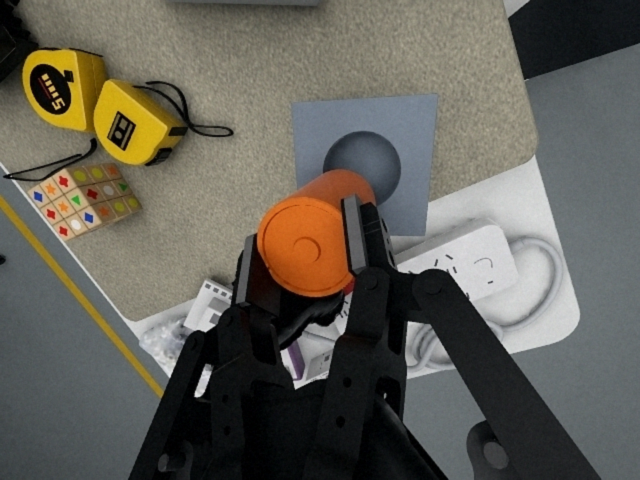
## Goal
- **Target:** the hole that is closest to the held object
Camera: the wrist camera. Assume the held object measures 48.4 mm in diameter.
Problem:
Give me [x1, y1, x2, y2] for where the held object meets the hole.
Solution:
[220, 60, 460, 300]
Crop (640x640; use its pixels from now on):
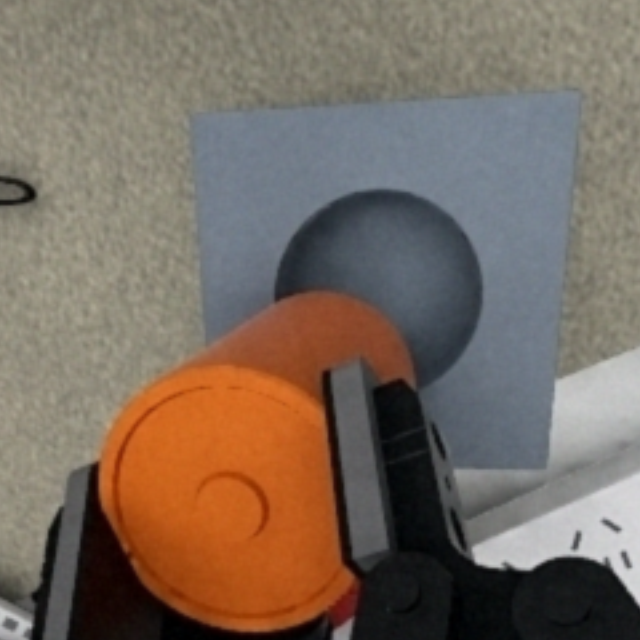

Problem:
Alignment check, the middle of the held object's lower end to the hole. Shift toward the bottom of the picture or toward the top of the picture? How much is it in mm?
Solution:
Up, 21.5 mm

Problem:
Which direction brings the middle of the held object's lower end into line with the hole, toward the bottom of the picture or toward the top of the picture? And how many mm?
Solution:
Up, 21.5 mm

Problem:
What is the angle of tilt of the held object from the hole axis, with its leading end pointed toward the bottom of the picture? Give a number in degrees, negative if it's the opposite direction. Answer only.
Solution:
-1

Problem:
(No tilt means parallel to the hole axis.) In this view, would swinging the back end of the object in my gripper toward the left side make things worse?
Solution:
Yes

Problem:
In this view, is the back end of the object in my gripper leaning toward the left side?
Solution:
Yes

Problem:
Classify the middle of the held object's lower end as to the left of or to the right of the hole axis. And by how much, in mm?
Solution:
Left, 12.9 mm

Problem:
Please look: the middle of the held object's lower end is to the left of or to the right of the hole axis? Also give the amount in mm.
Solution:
Left, 12.9 mm

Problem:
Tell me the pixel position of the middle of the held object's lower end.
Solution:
[321, 385]

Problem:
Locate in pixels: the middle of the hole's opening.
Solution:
[375, 299]

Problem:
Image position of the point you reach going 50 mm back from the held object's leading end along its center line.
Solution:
[274, 448]

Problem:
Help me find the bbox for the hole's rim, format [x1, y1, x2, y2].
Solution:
[275, 190, 481, 398]

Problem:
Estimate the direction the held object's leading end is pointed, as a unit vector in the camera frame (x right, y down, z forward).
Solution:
[0.25, -0.37, 0.89]

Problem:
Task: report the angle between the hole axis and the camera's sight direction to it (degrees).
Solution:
8 deg

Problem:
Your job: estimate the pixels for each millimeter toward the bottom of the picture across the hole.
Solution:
4.0

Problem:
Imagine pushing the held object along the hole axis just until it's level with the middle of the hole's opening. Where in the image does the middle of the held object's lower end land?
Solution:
[323, 380]

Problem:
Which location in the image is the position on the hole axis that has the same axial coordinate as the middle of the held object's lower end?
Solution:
[375, 302]
